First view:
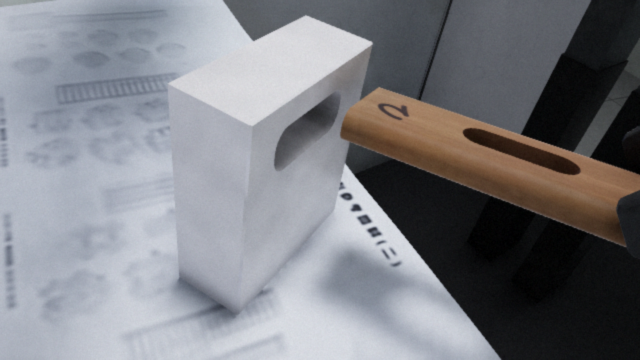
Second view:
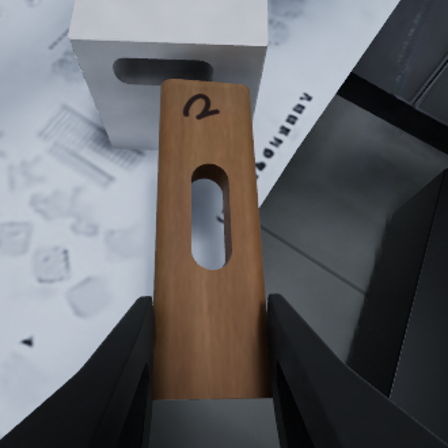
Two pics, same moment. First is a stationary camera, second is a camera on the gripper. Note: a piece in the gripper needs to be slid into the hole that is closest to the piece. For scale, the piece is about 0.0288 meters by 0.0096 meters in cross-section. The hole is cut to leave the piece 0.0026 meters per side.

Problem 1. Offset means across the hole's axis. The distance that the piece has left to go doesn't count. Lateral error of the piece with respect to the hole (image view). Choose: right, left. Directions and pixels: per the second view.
Right

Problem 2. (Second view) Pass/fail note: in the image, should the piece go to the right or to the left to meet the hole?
To the left

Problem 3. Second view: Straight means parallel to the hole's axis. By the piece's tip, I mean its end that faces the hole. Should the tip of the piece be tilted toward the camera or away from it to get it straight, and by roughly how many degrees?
Toward the camera, 4°

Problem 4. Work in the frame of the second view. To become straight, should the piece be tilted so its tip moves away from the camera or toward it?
It should be tilted so its tip moves toward the camera.

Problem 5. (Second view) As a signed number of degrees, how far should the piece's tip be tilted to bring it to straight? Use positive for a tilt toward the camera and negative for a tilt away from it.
+4°

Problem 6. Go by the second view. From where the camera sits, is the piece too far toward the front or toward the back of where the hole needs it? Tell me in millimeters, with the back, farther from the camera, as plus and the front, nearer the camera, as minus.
-4.3 mm

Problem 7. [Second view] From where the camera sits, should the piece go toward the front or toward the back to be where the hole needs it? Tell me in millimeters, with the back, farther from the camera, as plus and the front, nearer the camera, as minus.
+4.3 mm

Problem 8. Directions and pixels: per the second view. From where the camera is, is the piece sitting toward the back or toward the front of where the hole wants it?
front

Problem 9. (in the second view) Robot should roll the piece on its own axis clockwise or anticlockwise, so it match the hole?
anticlockwise

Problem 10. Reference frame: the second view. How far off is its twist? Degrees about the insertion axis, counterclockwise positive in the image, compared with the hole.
-8

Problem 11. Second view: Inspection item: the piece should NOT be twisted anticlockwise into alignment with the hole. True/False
False

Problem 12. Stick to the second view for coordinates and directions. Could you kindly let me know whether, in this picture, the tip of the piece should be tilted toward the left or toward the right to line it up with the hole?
The tip should be tilted toward the right.

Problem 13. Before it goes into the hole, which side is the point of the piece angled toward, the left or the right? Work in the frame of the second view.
It's angled toward the left.

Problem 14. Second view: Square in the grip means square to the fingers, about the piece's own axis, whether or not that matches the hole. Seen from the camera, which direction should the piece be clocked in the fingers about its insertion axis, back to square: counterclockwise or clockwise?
counterclockwise

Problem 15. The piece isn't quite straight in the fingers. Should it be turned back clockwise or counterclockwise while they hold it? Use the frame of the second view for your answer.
It should be turned back counterclockwise, 9 degrees.

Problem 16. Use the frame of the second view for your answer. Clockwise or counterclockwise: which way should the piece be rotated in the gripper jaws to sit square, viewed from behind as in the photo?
Counterclockwise
